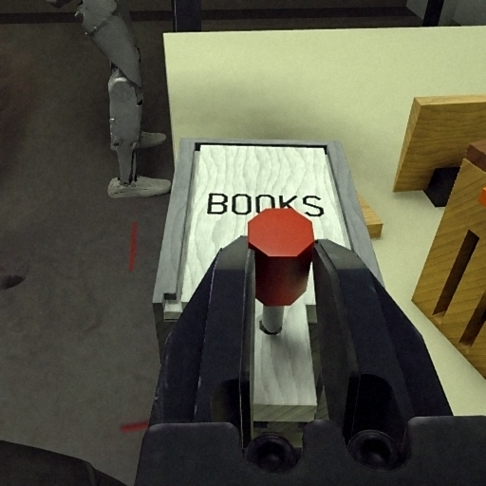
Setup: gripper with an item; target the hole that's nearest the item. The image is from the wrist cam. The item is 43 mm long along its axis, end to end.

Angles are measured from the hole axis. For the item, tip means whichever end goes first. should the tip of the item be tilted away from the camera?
no
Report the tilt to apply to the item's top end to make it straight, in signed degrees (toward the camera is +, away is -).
-8°
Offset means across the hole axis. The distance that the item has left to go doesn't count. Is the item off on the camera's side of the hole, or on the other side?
the camera's side
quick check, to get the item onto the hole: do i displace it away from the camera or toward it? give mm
away from the camera, 3 mm
